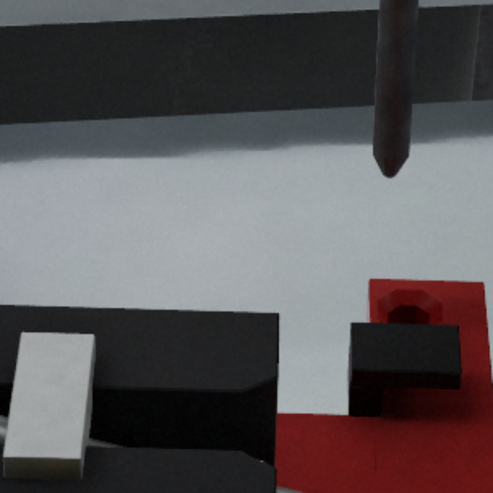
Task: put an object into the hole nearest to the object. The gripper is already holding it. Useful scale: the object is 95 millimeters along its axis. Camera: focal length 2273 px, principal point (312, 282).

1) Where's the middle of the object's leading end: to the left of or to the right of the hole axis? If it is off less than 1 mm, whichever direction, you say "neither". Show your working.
Leading end at (389, 175), hole at (409, 310)
Gap along the axis ≈ 28.2 mm
Pushed straight in, it lands at (379, 302)
Its miss has a component of 30.6 px to the left
Scale that way ≈ 5.72 px/mm
Offset = 30.6 / 5.72 = 5.3 mm
So: Left
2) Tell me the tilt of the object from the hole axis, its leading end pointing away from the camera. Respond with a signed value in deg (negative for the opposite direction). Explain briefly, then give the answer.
Leading end at (389, 175)
30 mm back along its center line: (397, 25)
If it were straight, that would be at (401, 25)
The difference has a component of 0.3 px nearer to the camera
At about 3.54 px/mm, that's 0.3 / 3.54 = 0.1 mm
Its top leans asin(0.1 / 30) = 0° that way
So: 0
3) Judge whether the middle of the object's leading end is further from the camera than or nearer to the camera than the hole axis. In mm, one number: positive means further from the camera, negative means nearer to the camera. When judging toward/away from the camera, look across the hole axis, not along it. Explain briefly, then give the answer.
Leading end at (389, 175), hole at (409, 310)
Gap along the axis ≈ 28.2 mm
Pushed straight in, it lands at (379, 302)
Its miss has a component of 6.2 px further from the camera
Scale that way ≈ 3.75 px/mm
Offset = 6.2 / 3.75 = 1.7 mm
So: 1.7
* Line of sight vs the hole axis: 49 degrees
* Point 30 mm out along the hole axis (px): (421, 175)
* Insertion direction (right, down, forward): [-0.04, 0.76, 0.65]
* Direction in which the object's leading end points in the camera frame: [-0.02, 0.76, 0.65]
